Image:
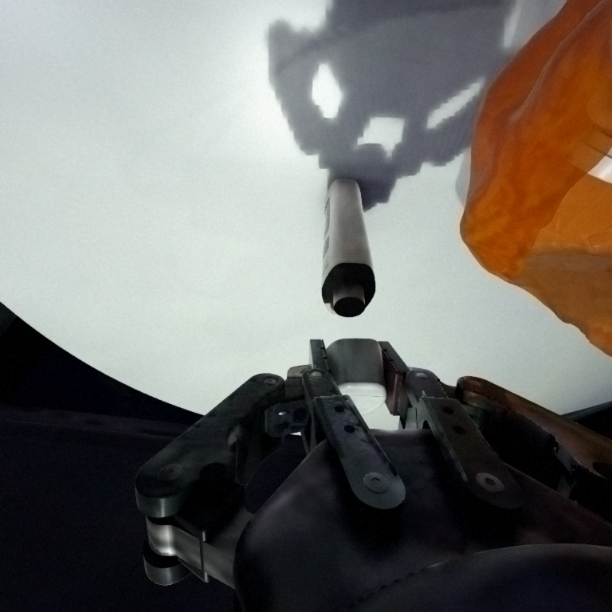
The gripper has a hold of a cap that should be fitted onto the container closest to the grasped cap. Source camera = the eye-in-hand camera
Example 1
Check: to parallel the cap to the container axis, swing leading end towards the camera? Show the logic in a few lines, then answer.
If it were straight, the cap would be seen about 59° from end-on
It's seen about 65° from end-on
Its rear end leans 65 - 59 = 6° away from the camera, so its leading end points towards the camera
Final answer: no
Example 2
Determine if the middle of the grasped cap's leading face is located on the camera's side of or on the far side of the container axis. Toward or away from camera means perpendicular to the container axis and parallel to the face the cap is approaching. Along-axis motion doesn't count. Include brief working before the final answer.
Leading end at [350, 359], container at [349, 307]
Gap along the axis ≈ 30.6 mm
Pushed straight on, it lands at [347, 314]
Its miss has a component of 6.3 px away from the camera
Scale that way ≈ 1.1 px/mm
Offset = 6.3 / 1.1 = 5.7 mm
Final answer: far side
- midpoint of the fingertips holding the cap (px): [347, 357]
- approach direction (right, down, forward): [0.04, -0.76, 0.65]
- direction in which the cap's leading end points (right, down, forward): [-0.01, -0.82, 0.58]
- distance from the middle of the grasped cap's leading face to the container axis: 5.9 mm
